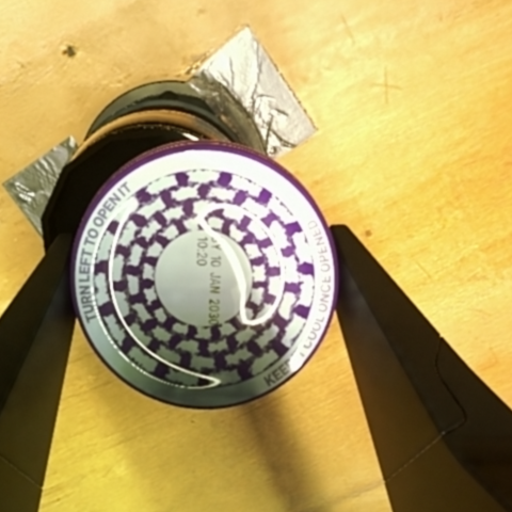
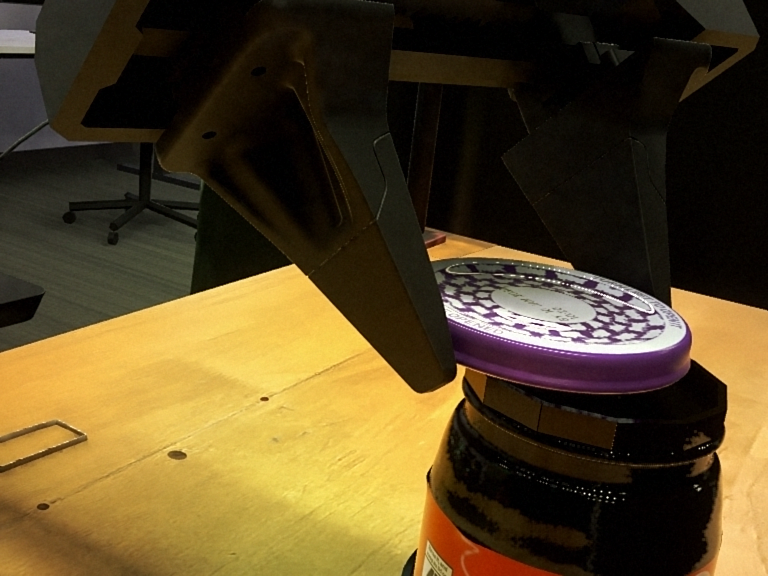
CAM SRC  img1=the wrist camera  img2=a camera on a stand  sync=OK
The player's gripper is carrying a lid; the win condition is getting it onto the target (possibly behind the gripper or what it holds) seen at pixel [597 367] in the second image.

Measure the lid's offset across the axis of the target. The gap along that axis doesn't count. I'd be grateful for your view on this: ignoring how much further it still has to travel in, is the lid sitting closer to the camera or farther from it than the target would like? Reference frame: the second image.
closer
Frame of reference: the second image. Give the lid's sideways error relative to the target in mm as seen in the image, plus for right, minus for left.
-15 mm
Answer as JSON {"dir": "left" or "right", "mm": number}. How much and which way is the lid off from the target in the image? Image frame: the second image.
{"dir": "left", "mm": 15}
